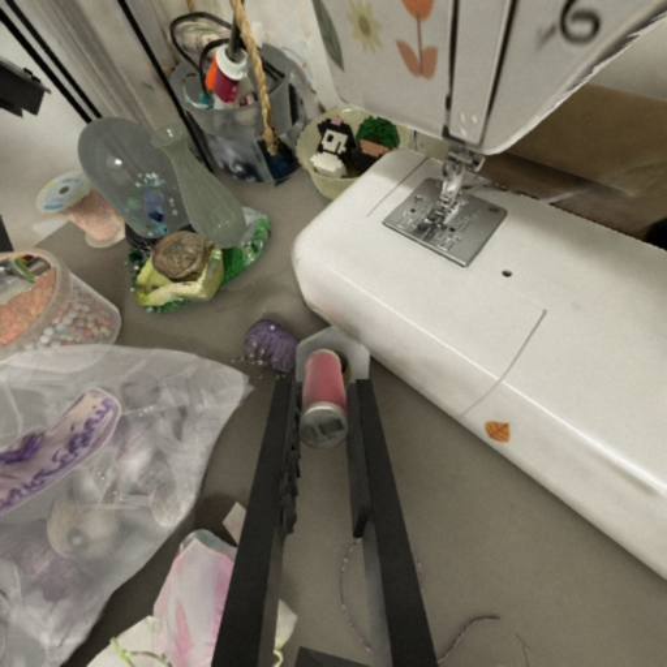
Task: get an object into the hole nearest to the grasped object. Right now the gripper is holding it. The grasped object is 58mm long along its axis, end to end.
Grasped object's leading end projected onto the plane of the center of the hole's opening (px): (323, 361)
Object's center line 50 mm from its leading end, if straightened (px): (321, 389)
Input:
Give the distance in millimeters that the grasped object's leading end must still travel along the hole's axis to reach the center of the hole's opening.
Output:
Unclear when looking along the axis: about 0 to 16 mm. A side view would help.
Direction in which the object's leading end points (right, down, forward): [-0.04, -0.33, 0.94]
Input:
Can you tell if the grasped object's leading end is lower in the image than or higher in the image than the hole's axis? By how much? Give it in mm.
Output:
Higher, 5.5 mm
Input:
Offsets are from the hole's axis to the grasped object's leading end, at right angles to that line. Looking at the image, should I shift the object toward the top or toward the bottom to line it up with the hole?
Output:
Shift it toward the bottom of the image.
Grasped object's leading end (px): (322, 365)
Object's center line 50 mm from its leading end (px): (323, 417)
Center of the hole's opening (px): (332, 370)
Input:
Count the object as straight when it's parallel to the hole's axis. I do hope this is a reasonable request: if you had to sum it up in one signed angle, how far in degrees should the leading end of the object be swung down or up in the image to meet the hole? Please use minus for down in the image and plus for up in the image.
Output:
-15°
